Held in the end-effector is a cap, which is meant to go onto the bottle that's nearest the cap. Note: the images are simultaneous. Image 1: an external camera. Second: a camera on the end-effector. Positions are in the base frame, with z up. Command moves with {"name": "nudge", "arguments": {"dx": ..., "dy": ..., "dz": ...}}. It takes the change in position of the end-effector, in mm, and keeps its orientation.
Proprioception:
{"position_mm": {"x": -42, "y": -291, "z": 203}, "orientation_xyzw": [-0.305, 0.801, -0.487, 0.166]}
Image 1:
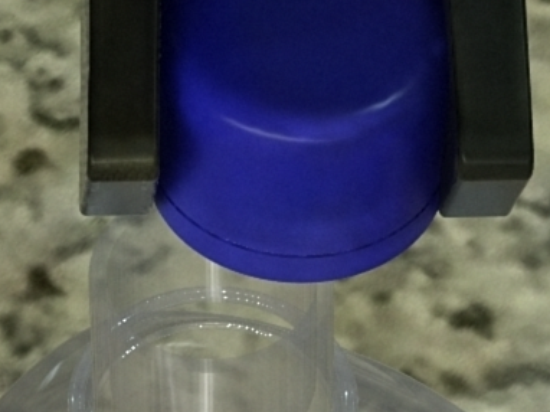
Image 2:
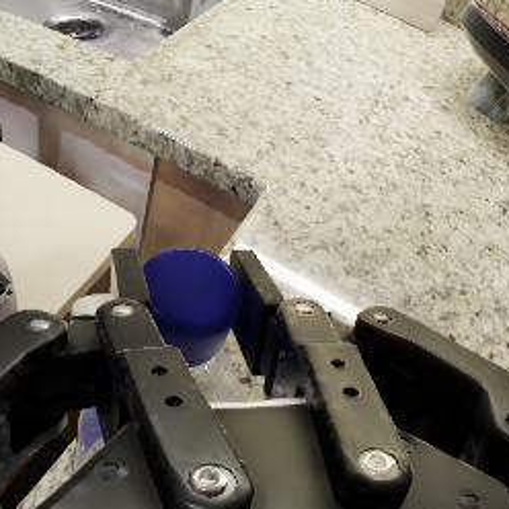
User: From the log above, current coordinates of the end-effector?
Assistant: {"x": -42, "y": -291, "z": 203}
